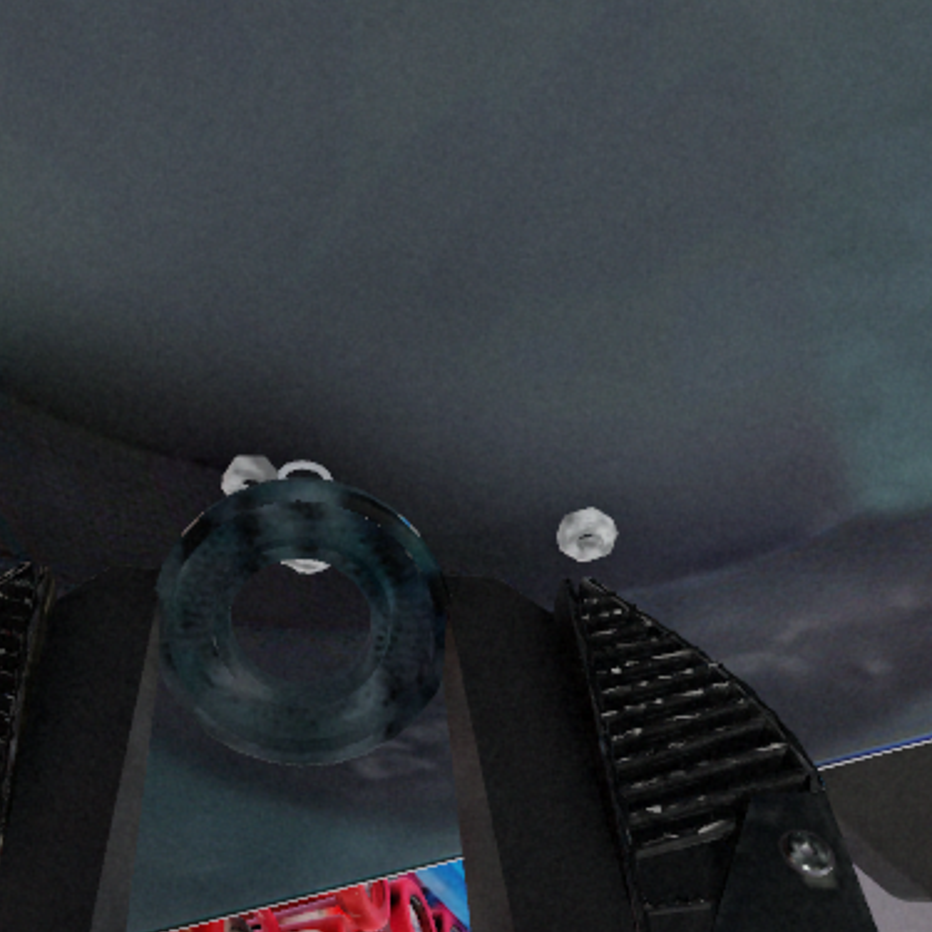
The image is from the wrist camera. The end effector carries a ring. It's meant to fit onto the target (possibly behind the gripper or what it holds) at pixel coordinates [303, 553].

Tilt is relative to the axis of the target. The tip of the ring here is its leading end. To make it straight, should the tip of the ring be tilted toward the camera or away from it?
The tip should be tilted 26° toward the camera.
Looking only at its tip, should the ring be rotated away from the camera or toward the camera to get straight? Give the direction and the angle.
Toward the camera, 26°
